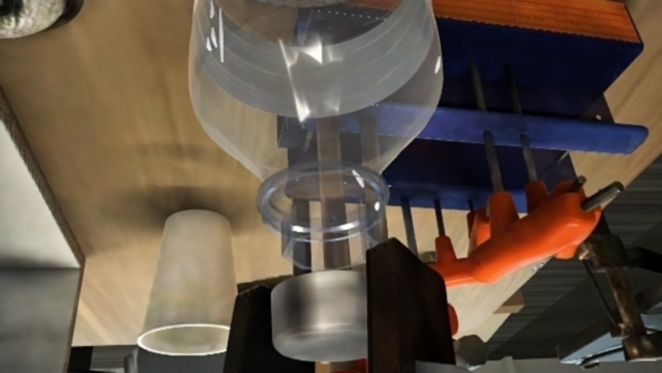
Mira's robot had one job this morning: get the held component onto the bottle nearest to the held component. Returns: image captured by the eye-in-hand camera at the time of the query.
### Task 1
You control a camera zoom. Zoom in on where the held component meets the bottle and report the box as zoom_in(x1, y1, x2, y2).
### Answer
zoom_in(200, 163, 410, 373)
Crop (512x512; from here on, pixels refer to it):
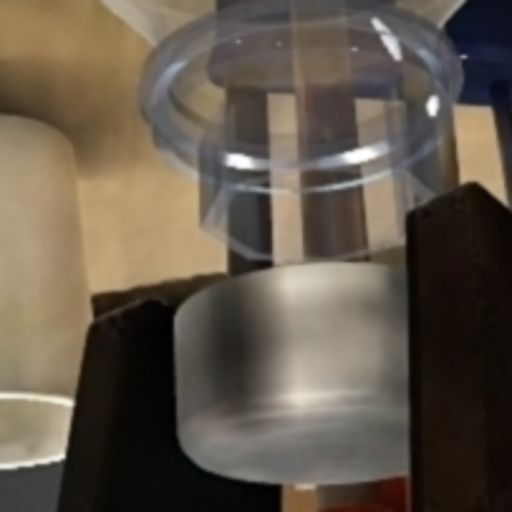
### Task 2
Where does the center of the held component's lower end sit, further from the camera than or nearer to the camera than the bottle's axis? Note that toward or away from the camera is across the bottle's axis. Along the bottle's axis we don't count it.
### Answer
Further
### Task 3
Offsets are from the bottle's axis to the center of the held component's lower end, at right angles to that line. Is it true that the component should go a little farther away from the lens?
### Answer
No
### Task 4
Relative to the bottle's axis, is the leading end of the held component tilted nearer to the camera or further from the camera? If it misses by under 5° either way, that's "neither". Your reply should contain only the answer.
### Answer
neither
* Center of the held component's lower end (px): [324, 319]
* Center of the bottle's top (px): [323, 216]
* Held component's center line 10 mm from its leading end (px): [330, 433]
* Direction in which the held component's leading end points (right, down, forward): [-0.05, -0.86, 0.50]
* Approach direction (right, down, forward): [-0.07, -0.85, 0.52]
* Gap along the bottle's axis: 0.81 cm
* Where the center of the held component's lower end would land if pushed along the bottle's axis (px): [318, 235]
